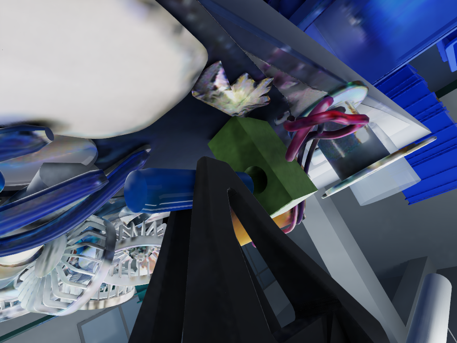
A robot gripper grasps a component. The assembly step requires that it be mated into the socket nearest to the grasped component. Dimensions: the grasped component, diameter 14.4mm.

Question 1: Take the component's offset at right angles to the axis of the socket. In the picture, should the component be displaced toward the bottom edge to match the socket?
No
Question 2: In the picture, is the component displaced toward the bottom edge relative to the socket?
Yes
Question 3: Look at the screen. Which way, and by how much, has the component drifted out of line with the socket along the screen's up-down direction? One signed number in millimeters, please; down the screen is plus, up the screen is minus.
+2.1 mm
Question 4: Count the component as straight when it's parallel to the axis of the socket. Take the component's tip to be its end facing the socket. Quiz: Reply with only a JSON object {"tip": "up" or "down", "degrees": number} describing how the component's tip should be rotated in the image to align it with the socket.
{"tip": "up", "degrees": 5}
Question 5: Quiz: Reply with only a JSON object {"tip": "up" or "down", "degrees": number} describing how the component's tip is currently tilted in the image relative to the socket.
{"tip": "down", "degrees": 5}
